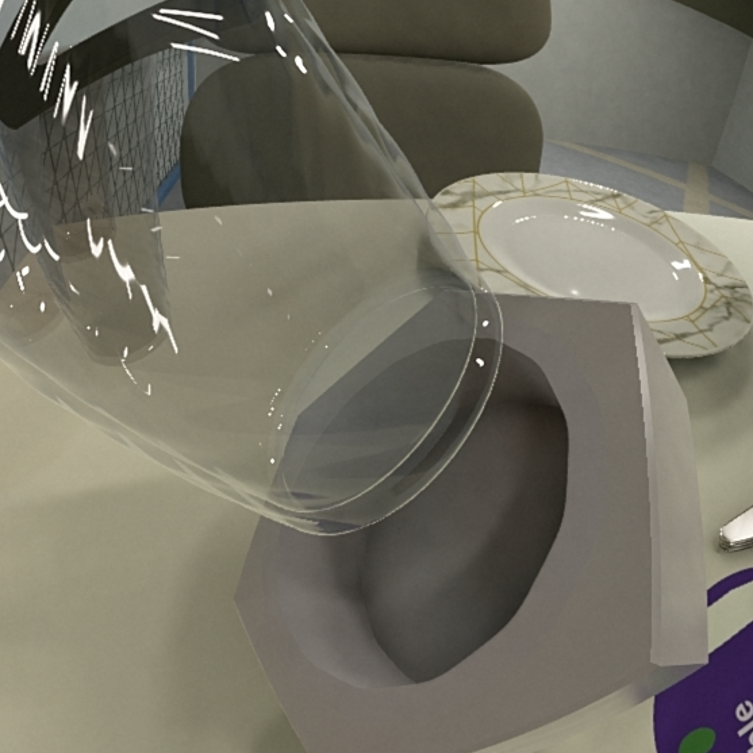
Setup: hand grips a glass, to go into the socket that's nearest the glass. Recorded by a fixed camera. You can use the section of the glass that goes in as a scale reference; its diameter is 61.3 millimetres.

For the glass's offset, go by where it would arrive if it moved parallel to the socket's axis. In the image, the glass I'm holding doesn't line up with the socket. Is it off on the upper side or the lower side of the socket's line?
upper
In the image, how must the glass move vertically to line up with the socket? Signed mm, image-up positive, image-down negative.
-13.4 mm
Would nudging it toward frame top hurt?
Yes
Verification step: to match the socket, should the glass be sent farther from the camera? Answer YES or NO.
NO
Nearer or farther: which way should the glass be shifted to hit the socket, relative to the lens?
Nearer
